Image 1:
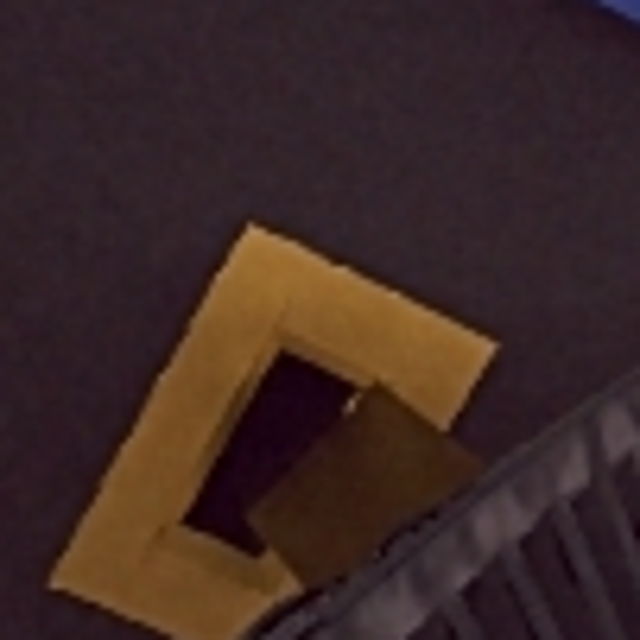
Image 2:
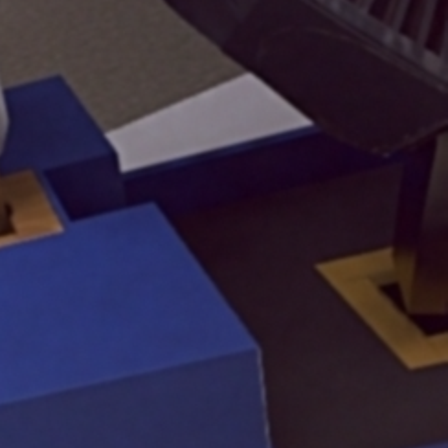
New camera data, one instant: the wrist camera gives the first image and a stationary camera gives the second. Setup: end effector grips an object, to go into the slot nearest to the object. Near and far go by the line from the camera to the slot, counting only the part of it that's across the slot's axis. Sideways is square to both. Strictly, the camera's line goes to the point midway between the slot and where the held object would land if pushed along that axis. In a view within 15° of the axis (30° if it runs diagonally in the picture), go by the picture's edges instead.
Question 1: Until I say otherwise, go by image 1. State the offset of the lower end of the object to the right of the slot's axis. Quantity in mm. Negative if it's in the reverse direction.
3

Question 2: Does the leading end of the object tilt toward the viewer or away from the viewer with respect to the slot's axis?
Away

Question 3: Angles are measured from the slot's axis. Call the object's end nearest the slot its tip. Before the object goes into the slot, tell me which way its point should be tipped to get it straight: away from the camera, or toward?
Toward

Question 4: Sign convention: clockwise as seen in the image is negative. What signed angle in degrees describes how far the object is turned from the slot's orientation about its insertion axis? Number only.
-19

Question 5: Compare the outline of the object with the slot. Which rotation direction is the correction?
Counterclockwise
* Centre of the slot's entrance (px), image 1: (273, 463)
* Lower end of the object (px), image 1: (335, 473)
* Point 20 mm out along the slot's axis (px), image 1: (333, 604)
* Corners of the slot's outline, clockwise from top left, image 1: (277, 336), (385, 388), (269, 588), (161, 539)
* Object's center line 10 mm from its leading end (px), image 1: (382, 517)
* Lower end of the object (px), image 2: (417, 283)
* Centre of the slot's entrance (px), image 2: (422, 298)
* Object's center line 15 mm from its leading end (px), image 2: (425, 204)
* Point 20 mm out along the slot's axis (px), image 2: (420, 181)
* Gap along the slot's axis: 5 mm
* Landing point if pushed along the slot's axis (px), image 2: (418, 311)
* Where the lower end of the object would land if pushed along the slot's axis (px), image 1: (320, 442)
